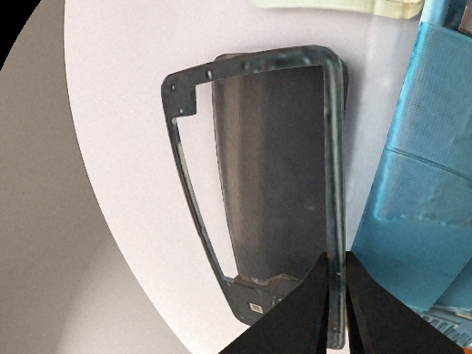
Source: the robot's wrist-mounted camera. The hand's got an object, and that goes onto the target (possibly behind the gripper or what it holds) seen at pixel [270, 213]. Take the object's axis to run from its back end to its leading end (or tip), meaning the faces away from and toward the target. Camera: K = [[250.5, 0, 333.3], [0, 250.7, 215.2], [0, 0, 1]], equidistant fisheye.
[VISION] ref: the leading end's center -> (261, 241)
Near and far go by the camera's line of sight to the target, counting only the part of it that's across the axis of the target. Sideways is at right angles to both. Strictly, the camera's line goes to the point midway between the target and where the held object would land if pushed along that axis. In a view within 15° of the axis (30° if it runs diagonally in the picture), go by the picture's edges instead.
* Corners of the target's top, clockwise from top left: (208, 53), (358, 58), (320, 315), (239, 280)
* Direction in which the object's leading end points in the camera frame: [0.28, -0.51, 0.81]
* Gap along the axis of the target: 1.78 cm
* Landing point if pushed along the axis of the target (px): (279, 221)

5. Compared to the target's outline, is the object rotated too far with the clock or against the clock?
against

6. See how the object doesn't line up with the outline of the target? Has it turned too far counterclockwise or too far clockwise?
counterclockwise

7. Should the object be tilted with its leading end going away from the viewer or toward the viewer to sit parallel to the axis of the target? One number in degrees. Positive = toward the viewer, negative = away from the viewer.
4.5

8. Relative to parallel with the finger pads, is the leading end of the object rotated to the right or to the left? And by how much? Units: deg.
Hard to tell from this view: somewhere between 8.0 deg left and 24.0 deg right. A closer look or another angle would help.
